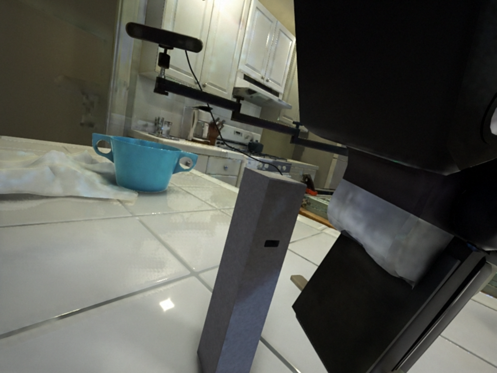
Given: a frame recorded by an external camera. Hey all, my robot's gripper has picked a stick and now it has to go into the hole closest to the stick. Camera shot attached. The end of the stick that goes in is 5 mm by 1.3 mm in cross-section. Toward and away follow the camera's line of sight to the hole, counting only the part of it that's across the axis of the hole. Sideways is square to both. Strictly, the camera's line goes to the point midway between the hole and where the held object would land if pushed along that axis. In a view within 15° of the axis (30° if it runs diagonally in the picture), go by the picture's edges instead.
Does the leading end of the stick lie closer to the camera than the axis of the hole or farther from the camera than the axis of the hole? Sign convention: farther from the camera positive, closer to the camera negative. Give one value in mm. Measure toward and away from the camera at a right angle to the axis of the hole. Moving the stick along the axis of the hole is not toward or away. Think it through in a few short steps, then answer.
Leading end at (295, 276), hole at (271, 243)
Gap along the axis ≈ 12.5 mm
Pushed straight in, it lands at (273, 256)
Its miss has a component of 9.7 px farther from the camera
Scale that way ≈ 1.93 px/mm
Offset = 9.7 / 1.93 = 5.0 mm
Answer: 5.0
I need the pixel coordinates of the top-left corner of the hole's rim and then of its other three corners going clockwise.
(265, 240), (279, 240), (277, 247), (263, 247)
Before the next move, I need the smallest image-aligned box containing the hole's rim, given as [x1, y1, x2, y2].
[263, 240, 279, 247]
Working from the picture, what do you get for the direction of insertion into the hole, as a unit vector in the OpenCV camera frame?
[-0.47, -0.27, 0.84]
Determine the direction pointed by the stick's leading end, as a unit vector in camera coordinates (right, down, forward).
[-0.39, -0.21, 0.90]
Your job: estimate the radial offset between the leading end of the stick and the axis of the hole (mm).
5.9
